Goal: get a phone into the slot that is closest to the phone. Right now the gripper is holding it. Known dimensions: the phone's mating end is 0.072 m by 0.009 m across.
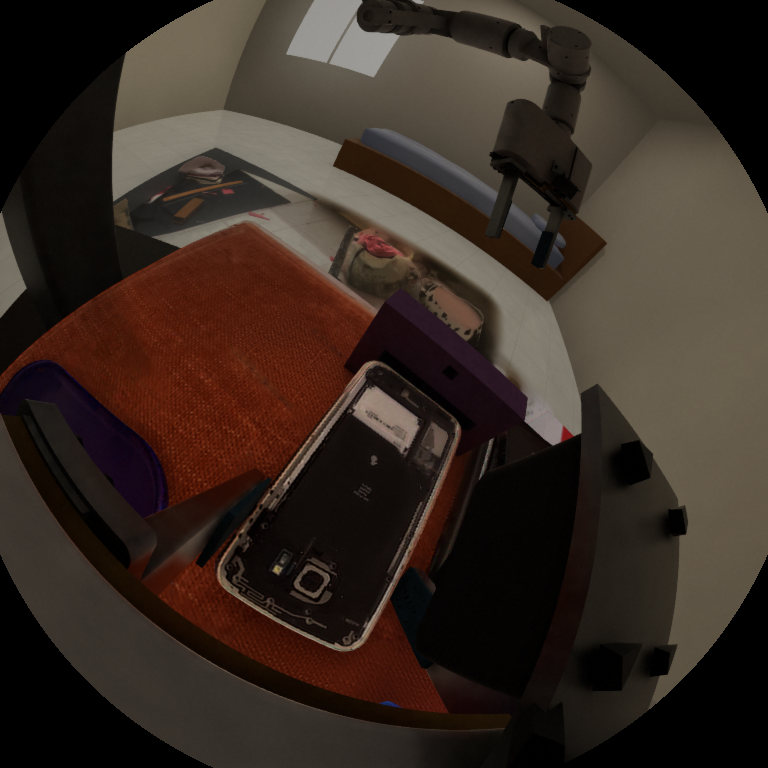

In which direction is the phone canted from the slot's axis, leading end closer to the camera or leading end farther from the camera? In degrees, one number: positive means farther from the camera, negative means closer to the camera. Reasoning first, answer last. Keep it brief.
If it were straight, the phone would be seen about 46° from end-on
It's seen about 49° from end-on
Its back end leans 49 - 46 = 3° farther from the camera, so its leading end points closer to the camera
Final answer: -3
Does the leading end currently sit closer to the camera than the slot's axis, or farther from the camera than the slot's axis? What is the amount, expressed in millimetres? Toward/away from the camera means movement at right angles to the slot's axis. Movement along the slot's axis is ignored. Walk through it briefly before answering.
Leading end at [417, 393], slot at [428, 392]
Gap along the axis ≈ 3.1 mm
Pushed straight in, it lands at [419, 390]
Its miss has a component of 2.1 px farther from the camera
Scale that way ≈ 1.17 px/mm
Offset = 2.1 / 1.17 = 1.8 mm
Final answer: 1.8 mm farther
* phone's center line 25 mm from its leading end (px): [401, 423]
